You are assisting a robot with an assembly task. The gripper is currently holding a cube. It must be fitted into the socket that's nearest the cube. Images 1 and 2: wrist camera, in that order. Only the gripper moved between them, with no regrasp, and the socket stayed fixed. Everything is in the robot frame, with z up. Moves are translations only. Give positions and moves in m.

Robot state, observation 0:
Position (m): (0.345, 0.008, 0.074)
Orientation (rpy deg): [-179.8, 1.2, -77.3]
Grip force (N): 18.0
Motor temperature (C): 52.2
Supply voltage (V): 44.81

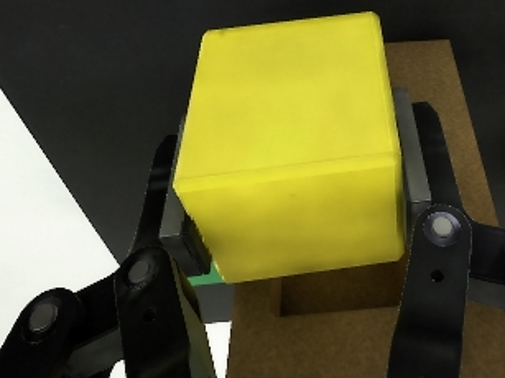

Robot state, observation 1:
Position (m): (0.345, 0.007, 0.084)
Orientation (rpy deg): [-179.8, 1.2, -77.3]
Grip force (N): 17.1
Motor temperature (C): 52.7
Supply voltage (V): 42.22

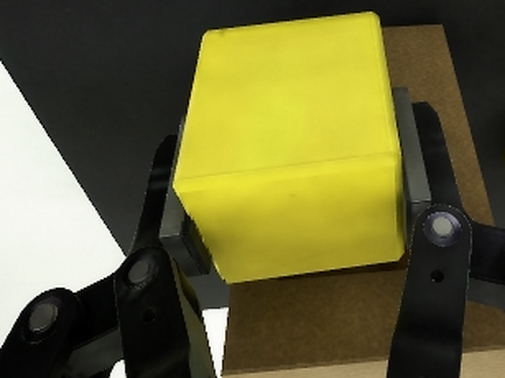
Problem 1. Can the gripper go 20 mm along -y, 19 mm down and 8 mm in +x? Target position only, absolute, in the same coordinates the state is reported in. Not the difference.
(0.353, -0.013, 0.065)
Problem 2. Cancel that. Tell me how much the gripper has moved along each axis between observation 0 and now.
(0.000, -0.001, 0.010)
